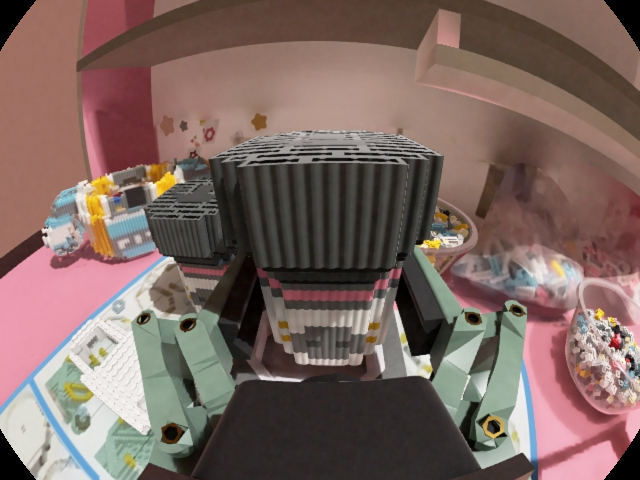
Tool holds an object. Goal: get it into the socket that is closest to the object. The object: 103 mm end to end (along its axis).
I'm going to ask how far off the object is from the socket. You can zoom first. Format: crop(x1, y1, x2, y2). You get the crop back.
crop(150, 110, 520, 480)
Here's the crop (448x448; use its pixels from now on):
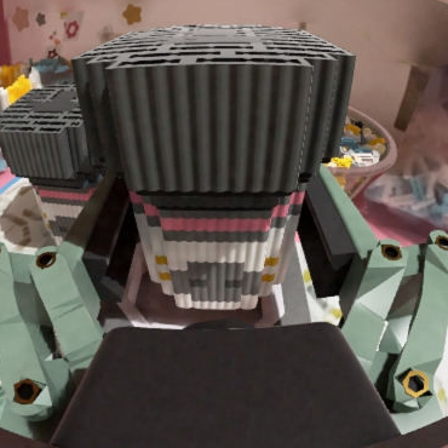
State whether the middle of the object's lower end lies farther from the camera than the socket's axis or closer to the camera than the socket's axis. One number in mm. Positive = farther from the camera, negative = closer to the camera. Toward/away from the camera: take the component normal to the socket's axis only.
7.1
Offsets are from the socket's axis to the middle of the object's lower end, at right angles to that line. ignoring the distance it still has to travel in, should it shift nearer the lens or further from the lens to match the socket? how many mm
nearer the lens, 7.1 mm
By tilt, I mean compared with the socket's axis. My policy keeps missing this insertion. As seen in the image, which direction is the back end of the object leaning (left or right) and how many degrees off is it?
Left, 5.7 degrees
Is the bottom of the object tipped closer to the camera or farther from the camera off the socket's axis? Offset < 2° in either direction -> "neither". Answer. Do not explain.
neither
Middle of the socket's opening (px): (201, 281)
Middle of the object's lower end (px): (217, 265)
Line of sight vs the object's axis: 40.8°
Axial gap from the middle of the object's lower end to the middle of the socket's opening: 5.2 mm
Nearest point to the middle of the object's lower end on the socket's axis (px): (202, 274)
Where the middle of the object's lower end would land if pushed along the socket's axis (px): (216, 271)
